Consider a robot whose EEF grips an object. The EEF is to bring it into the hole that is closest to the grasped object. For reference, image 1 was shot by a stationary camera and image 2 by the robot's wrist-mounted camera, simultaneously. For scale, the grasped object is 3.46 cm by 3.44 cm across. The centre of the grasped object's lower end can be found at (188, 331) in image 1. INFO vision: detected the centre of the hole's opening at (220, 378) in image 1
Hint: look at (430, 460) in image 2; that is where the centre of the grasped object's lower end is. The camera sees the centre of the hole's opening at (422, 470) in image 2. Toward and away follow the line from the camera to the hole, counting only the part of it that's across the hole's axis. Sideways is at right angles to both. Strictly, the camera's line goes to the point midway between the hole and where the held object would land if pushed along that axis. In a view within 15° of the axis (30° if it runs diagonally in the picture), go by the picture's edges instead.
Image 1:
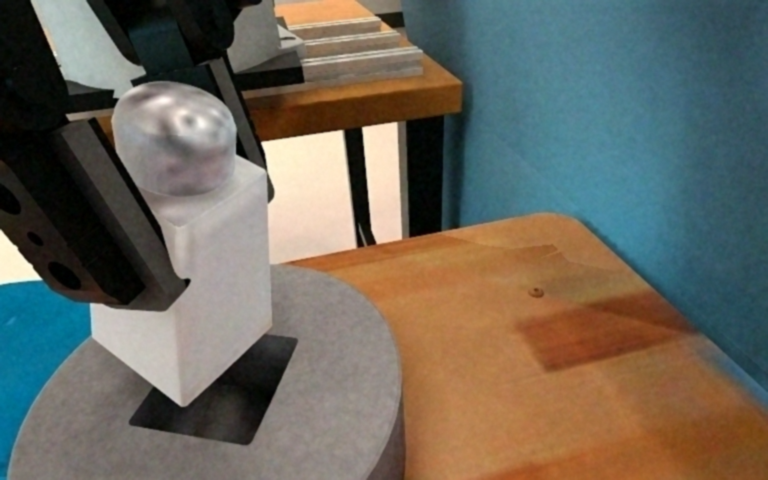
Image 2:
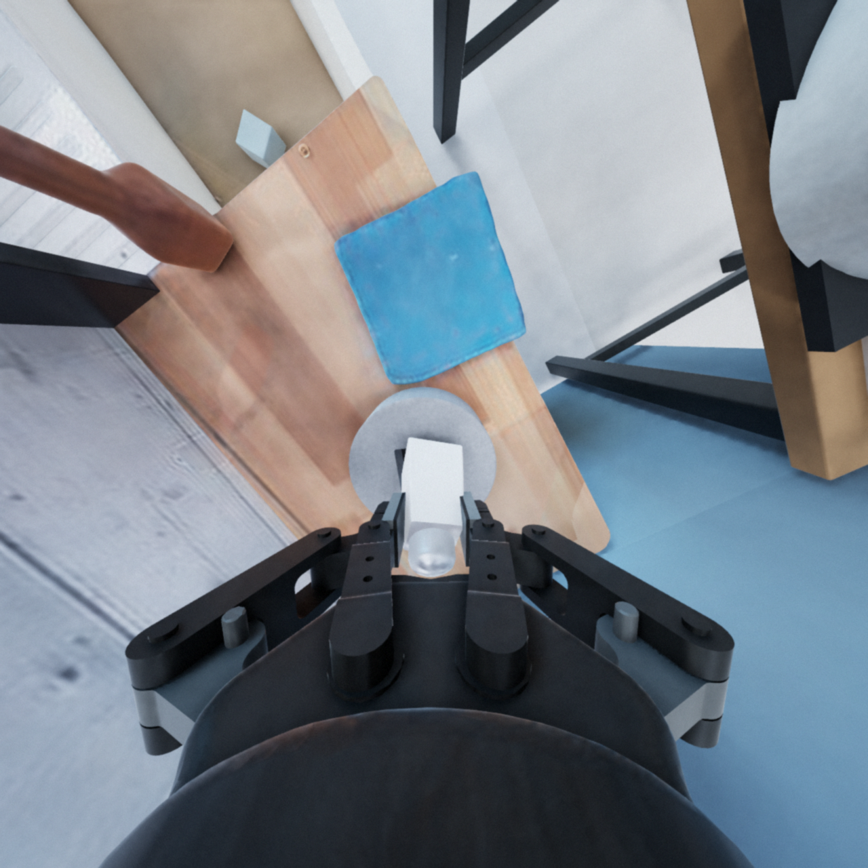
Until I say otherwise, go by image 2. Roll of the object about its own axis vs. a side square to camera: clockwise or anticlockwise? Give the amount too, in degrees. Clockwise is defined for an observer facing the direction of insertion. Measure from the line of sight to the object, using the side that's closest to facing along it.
11 deg clockwise
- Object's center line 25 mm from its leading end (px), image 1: (184, 272)
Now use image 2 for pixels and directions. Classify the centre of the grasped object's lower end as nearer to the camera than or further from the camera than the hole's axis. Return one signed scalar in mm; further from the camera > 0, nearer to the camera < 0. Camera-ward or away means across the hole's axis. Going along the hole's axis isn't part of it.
-12
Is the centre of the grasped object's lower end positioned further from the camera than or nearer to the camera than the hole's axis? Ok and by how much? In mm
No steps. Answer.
12 mm nearer
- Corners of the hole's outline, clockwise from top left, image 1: (196, 325), (299, 338), (250, 446), (126, 424)
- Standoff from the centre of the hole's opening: 10 mm
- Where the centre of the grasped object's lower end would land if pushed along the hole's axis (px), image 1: (198, 354)
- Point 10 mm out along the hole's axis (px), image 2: (422, 476)
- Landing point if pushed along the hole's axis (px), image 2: (430, 454)
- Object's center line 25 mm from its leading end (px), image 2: (430, 489)
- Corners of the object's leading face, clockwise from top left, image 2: (408, 436), (462, 444), (450, 482), (401, 475)
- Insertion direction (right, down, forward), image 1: [0.06, 0.81, 0.59]
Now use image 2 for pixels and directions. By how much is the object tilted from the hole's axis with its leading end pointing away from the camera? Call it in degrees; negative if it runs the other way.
-18
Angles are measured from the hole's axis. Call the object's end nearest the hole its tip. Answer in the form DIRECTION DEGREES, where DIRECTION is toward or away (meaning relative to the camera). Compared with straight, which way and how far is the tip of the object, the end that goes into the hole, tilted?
toward 18
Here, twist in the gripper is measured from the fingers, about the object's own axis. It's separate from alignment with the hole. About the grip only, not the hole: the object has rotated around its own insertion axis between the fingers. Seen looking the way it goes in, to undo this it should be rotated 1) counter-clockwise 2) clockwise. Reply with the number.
1
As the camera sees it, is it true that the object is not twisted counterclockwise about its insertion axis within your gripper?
Yes
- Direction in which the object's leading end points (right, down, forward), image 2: [-0.01, -0.60, 0.80]
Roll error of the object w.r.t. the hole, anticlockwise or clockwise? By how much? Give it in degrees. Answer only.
18 deg clockwise
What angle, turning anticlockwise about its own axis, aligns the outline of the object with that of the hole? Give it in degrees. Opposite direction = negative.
18
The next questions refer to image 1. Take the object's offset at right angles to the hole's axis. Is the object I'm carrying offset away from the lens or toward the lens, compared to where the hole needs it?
It's offset away from the lens.
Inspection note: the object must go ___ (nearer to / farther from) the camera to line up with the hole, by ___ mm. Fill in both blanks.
Nearer to, 13 mm
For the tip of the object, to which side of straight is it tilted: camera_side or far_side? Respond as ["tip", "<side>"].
["tip", "far_side"]
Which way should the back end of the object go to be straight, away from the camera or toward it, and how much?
Away from the camera, 14 degrees.
